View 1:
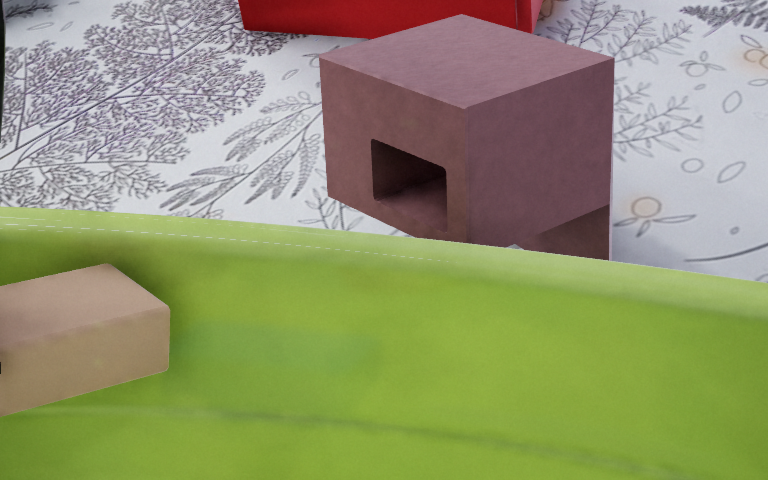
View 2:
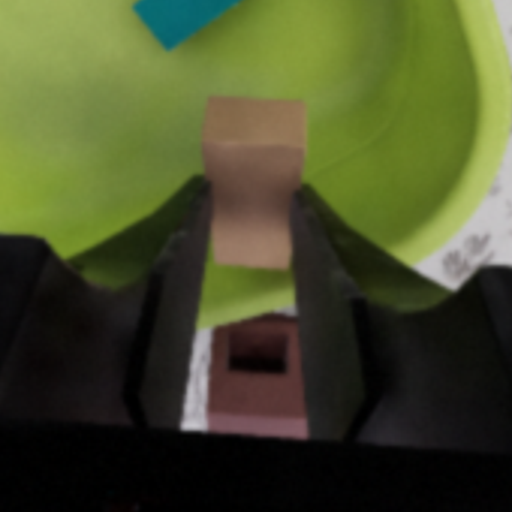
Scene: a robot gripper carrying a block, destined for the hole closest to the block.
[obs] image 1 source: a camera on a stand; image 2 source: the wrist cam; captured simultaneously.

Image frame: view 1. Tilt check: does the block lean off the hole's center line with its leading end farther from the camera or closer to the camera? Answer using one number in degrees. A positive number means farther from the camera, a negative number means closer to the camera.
+4
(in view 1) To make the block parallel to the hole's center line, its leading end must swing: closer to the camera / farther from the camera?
Closer
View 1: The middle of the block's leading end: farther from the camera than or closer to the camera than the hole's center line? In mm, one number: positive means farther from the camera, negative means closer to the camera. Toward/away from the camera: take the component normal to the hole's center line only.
0
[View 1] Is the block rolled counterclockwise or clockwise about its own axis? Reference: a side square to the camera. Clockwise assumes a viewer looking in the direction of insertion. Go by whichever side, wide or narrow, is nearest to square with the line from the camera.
Clockwise
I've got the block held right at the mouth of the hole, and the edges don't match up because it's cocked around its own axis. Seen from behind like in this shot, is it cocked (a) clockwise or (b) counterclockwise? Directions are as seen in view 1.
a
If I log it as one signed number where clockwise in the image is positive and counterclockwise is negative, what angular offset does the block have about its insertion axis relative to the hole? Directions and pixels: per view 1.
2°
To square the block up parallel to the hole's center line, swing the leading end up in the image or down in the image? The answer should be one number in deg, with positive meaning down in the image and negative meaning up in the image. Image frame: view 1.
-6
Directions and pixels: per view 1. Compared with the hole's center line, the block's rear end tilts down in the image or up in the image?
Up
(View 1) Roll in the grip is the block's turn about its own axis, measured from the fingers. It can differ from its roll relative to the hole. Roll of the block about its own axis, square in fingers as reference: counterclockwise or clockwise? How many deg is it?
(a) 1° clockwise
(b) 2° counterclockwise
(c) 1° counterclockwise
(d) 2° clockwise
d
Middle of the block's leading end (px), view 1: (139, 315)
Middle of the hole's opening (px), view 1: (408, 184)
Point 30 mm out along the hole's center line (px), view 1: (306, 222)
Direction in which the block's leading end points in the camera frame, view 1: [0.77, -0.18, 0.61]
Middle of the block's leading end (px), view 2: (252, 247)
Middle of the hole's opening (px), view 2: (257, 351)
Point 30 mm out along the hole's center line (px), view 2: (258, 321)
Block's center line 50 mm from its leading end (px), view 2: (253, 172)
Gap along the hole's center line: 75 mm
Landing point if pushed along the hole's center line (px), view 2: (250, 338)
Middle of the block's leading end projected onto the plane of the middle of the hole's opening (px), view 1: (417, 209)
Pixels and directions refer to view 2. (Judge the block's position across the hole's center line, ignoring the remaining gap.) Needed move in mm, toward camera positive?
5 mm
